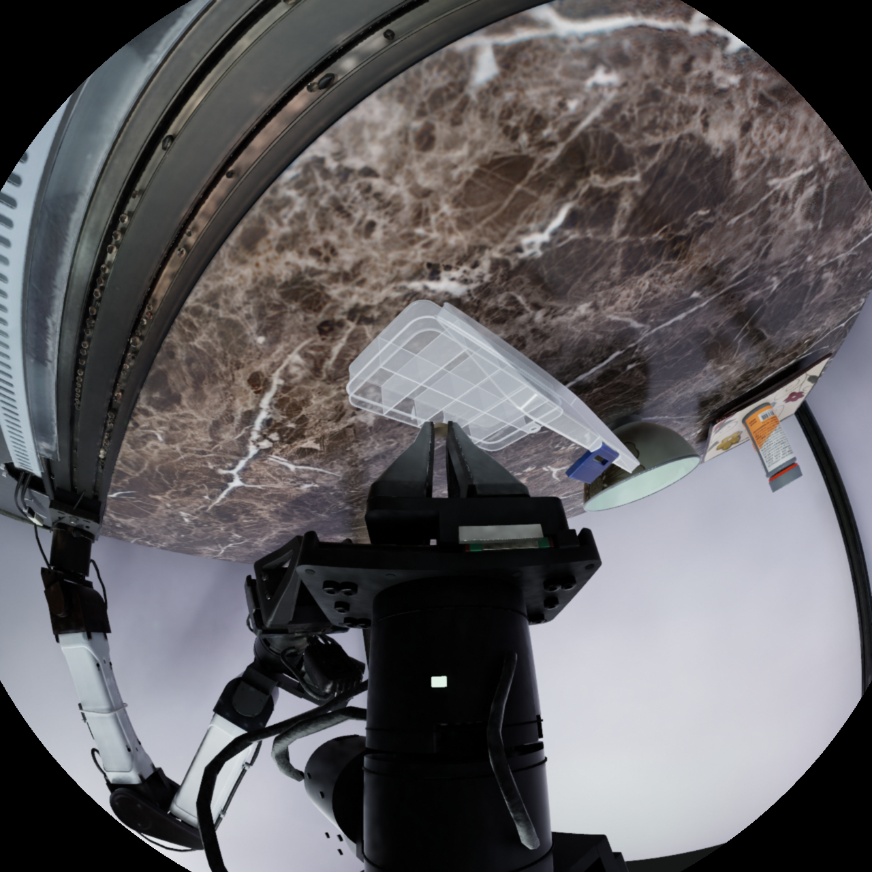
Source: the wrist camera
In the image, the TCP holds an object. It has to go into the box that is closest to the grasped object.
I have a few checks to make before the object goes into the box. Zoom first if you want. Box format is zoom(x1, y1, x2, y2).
zoom(350, 350, 510, 510)
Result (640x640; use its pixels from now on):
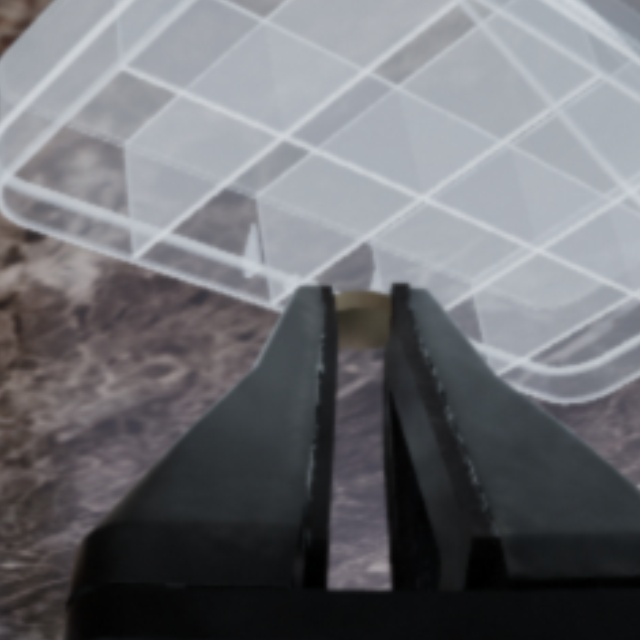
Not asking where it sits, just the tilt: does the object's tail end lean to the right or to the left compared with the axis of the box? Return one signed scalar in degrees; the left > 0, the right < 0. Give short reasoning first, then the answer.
Leading end at (360, 302)
10 mm back along its center line: (361, 365)
If it were straight, that would be at (372, 364)
The difference has a component of 10.8 px to the left
At about 7.27 px/mm, that's 10.8 / 7.27 = 1.5 mm
Its tail end leans asin(1.5 / 10) = 9° that way, so its leading end points to the right
Answer: +9
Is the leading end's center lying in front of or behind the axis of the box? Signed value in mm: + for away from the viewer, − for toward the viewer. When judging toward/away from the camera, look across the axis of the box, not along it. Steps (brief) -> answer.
Leading end at (360, 302), box at (405, 277)
Gap along the axis ≈ 4.8 mm
Pushed straight in, it lands at (354, 274)
Its miss has a component of 13.7 px toward the viewer
Scale that way ≈ 3.55 px/mm
Offset = 13.7 / 3.55 = 3.9 mm
Answer: -3.9
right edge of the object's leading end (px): (402, 299)
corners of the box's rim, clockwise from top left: (275, 304), (423, 201), (535, 251), (390, 343)
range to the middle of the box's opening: 20.0 cm
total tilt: 9°
